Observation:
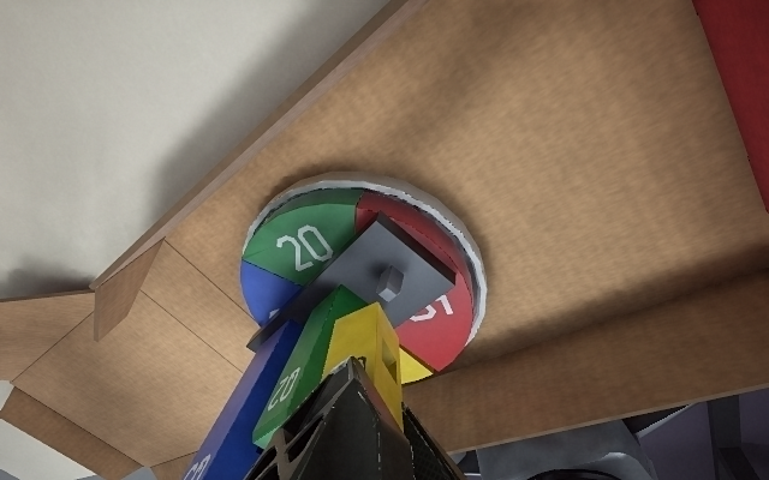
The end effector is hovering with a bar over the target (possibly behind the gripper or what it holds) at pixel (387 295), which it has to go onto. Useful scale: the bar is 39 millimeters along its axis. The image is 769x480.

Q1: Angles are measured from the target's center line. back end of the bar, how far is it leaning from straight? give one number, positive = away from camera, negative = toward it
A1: -15°
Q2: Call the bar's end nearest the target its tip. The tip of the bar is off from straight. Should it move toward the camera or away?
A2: toward
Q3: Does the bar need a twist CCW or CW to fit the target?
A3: It needs a 22° twist CCW.
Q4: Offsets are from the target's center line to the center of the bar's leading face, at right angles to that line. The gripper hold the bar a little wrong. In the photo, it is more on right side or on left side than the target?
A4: Left side
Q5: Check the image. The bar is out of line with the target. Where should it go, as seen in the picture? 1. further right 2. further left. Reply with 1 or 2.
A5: 1
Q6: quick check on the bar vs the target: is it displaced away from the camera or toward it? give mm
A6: toward the camera, 6.6 mm
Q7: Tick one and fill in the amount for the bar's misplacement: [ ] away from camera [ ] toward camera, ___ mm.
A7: Toward camera, 6.6 mm
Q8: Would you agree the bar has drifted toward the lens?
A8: Yes
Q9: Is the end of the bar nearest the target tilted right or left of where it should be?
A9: left
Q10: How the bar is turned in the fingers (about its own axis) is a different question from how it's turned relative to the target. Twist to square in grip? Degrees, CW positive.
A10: -13°
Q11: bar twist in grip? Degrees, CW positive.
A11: +13°
